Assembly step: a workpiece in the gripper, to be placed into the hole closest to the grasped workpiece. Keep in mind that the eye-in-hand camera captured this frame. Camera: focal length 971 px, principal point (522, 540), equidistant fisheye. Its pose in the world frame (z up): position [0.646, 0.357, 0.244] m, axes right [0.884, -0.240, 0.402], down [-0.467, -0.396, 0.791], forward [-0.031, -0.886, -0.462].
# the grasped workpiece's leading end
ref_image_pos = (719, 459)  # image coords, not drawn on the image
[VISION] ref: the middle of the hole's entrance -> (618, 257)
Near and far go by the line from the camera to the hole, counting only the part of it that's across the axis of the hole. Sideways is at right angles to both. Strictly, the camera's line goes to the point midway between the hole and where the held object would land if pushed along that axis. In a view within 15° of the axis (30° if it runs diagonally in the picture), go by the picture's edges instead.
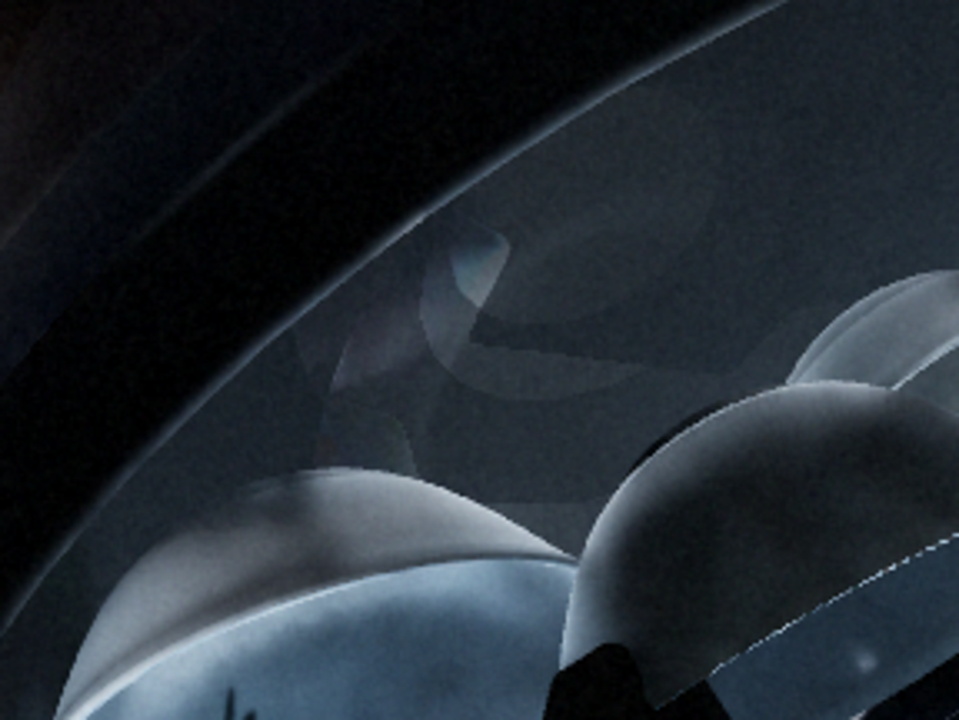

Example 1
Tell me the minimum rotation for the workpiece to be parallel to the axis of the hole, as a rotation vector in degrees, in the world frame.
[-2, 2, 0]
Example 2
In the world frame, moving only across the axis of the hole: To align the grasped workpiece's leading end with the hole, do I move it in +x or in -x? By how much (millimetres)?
+x, 4 mm
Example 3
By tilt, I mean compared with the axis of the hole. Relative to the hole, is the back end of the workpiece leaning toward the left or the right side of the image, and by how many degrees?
Toward the left side, 2 degrees
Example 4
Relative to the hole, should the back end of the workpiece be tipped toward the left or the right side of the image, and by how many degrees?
Toward the right side, 2 degrees
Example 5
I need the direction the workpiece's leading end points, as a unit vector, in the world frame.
[0.03, 0.04, -1.00]
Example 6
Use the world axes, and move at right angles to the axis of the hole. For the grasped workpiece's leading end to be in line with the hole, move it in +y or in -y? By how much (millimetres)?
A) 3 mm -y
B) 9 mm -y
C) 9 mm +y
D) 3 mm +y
C
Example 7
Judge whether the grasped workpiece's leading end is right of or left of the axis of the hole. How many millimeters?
left, 6 mm
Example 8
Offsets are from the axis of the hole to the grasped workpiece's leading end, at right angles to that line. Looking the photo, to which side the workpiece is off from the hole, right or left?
Left
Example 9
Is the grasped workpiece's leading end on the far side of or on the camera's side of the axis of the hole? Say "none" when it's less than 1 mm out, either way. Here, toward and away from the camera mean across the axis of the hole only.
far side
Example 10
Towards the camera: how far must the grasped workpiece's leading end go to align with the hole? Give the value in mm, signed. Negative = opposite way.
+8
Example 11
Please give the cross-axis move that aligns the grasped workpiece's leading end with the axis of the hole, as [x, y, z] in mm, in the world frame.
[4.3, 9.4, 0.0]
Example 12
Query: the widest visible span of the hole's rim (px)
407 px
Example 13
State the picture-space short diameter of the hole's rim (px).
262 px
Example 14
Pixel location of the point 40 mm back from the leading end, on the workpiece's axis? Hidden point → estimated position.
(822, 640)
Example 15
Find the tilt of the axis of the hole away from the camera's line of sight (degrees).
51°
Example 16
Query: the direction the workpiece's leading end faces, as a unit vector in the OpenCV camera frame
[-0.38, -0.82, 0.43]
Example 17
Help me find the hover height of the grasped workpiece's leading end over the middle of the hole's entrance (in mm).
47 mm
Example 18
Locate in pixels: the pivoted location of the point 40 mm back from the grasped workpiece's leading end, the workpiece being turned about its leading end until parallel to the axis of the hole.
(829, 634)
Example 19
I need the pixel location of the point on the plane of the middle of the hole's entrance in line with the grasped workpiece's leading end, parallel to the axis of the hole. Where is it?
(607, 293)
